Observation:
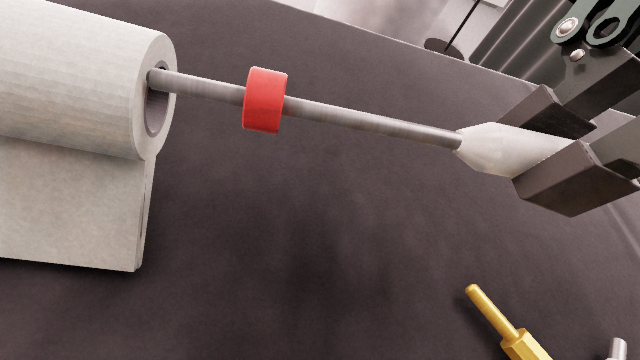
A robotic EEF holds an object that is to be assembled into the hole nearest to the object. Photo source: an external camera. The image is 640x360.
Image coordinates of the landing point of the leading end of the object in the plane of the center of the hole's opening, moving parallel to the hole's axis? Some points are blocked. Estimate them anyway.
(147, 77)
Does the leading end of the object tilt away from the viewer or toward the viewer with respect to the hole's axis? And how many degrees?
Away, 2 deg
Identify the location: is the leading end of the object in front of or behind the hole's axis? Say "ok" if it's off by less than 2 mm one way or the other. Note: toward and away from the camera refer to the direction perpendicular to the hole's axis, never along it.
In front
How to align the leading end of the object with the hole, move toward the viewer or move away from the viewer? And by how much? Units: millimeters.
Away, 9.6 mm
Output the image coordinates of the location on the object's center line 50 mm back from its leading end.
(368, 122)
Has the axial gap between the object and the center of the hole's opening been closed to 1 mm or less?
Yes
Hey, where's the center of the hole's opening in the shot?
(158, 100)
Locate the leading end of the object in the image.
(148, 77)
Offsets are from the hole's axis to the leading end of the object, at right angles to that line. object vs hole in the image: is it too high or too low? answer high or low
high
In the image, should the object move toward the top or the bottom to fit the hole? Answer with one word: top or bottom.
bottom
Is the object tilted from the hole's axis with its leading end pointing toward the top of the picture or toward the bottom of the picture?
Down
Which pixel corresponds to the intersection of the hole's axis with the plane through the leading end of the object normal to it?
(159, 100)
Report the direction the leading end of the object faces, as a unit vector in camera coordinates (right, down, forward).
[-0.97, -0.16, -0.17]
